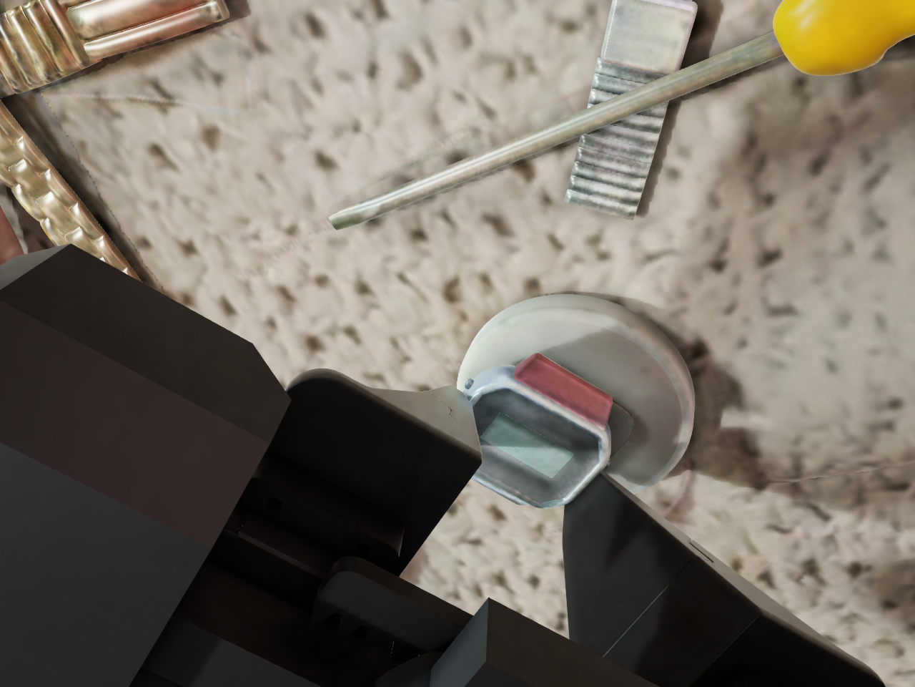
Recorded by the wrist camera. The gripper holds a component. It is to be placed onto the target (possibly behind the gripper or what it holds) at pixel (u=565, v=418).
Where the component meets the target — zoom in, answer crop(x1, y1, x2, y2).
crop(440, 200, 810, 570)
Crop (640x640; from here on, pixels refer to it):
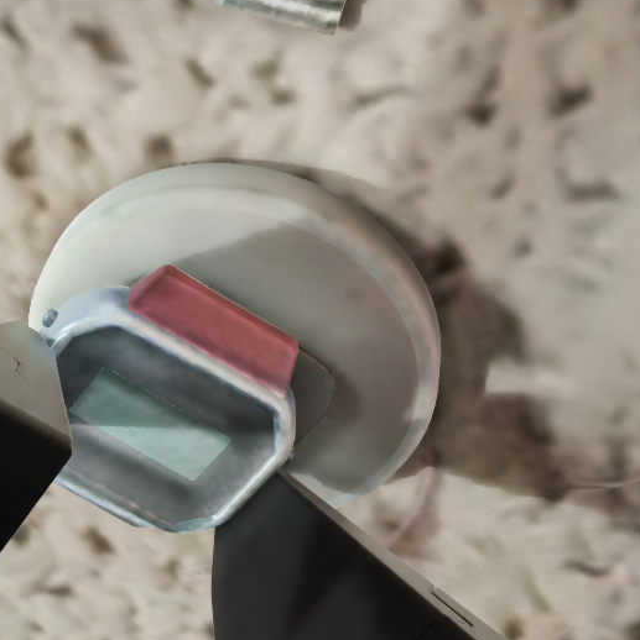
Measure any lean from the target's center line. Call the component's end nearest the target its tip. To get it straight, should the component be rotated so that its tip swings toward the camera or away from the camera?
Toward the camera
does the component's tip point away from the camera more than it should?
yes
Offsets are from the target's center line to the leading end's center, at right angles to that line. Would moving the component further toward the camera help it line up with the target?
No
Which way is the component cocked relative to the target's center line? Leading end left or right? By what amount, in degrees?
left, 7°
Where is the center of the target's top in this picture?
[216, 377]
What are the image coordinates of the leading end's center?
[151, 395]
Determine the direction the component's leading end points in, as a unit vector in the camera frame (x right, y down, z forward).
[0.15, -0.53, 0.83]
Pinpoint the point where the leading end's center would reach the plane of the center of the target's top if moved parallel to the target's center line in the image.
[164, 355]
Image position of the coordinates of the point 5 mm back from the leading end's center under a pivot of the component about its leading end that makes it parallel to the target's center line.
[143, 419]
